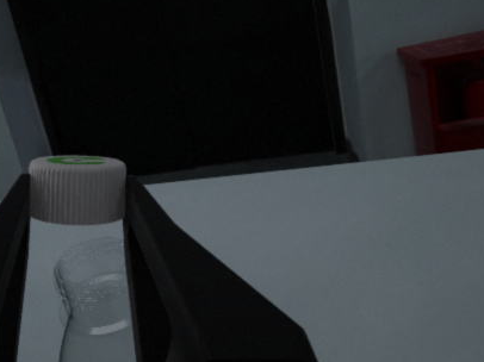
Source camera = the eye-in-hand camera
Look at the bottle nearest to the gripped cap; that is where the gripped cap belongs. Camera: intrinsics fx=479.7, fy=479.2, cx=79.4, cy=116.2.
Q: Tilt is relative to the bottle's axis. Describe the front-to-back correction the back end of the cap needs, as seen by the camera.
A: Leaning toward the camera

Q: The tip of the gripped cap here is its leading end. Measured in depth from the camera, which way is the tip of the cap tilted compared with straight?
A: Toward the camera

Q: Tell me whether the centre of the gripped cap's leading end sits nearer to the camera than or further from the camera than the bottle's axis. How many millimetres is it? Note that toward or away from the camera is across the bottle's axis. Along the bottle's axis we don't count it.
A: 0.2 mm further

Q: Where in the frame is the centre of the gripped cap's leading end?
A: (76, 212)

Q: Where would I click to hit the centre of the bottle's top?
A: (93, 259)

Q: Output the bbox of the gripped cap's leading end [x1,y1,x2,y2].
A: [27, 202, 125, 225]

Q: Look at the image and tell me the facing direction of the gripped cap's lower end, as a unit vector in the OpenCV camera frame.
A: [-0.02, 1.00, 0.03]

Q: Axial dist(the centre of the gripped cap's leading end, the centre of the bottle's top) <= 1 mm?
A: No

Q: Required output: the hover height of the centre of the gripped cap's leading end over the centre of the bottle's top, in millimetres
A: 17.6

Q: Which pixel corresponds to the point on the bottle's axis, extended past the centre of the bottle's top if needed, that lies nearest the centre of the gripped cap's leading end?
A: (79, 212)

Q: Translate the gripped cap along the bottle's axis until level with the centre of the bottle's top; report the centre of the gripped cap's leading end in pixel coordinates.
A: (90, 259)
